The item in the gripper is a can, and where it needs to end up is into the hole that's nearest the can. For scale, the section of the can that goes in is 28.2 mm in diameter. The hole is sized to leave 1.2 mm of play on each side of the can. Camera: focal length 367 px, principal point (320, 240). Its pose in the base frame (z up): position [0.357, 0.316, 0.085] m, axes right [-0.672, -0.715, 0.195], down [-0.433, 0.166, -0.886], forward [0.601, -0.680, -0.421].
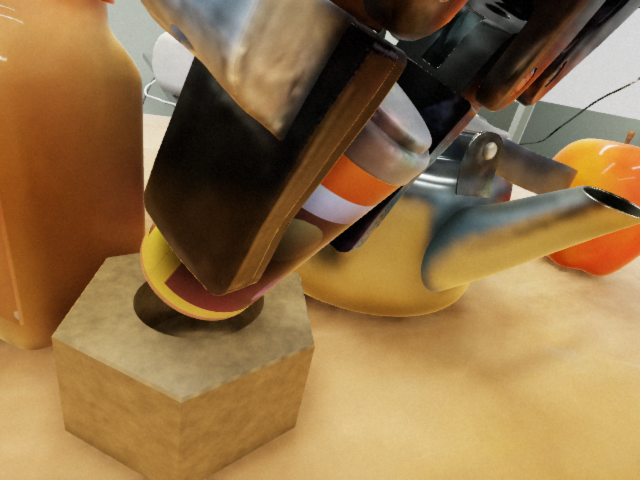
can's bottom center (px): (200, 268)
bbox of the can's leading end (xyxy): [137, 219, 251, 323]
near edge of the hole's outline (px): (199, 339)
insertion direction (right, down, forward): [-0.19, 0.89, 0.42]
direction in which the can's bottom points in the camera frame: [-0.66, 0.54, 0.53]
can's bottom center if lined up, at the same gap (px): (205, 262)
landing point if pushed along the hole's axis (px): (197, 304)

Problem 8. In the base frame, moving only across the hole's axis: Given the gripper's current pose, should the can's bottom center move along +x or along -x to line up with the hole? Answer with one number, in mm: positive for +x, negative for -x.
+2.0

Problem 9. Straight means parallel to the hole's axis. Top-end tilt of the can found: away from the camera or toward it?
The top end is tilted 24° toward the camera.

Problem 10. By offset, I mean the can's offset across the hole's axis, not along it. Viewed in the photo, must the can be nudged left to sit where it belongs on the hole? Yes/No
No

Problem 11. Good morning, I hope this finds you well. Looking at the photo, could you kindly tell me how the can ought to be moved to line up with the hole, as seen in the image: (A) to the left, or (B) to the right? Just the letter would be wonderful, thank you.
B

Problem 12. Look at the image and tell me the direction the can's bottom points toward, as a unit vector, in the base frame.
[0.53, 0.20, -0.83]

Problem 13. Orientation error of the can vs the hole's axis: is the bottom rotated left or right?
left

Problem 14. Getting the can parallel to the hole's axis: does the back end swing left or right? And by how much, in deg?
left, 26 degrees

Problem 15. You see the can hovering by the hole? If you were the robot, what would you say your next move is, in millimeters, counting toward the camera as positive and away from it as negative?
-2.8 mm

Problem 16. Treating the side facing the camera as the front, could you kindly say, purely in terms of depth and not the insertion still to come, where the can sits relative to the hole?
In front of it

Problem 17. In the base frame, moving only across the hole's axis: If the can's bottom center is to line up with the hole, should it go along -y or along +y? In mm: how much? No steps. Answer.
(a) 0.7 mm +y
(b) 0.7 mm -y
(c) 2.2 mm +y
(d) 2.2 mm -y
d

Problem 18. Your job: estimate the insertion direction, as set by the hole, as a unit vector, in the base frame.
[0.00, 0.00, -1.00]
